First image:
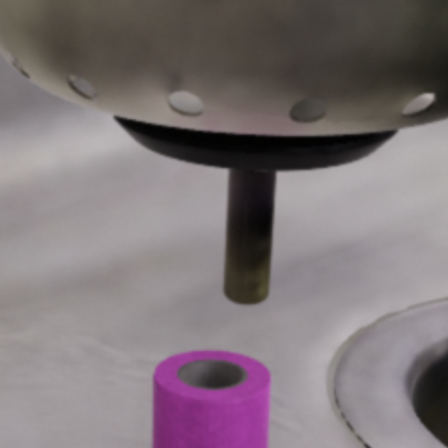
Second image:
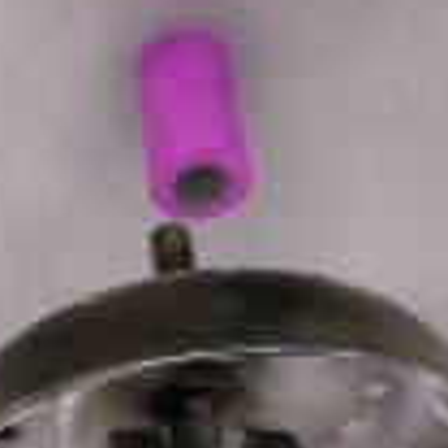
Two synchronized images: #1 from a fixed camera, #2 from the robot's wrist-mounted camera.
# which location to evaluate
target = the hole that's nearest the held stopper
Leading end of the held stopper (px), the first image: (245, 299)
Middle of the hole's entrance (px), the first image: (212, 374)
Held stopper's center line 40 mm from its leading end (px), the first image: (260, 26)
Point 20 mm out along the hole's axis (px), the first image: (216, 243)
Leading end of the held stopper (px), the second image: (169, 232)
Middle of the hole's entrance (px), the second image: (201, 185)
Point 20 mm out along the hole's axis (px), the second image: (216, 282)
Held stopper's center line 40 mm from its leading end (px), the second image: (198, 447)
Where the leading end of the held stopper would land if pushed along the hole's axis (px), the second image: (162, 185)
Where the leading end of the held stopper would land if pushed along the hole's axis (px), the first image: (243, 361)

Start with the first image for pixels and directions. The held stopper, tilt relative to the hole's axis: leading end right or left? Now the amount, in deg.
Left, 1°

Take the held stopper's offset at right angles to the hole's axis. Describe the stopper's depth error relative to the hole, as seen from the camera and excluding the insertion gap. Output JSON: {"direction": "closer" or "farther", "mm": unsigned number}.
{"direction": "farther", "mm": 4.6}

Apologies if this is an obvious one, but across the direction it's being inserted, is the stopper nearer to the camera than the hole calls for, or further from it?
further

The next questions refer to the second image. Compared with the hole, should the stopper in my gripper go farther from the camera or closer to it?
It should go farther from the camera.

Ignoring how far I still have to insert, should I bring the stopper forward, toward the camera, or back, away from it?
I should bring it back.
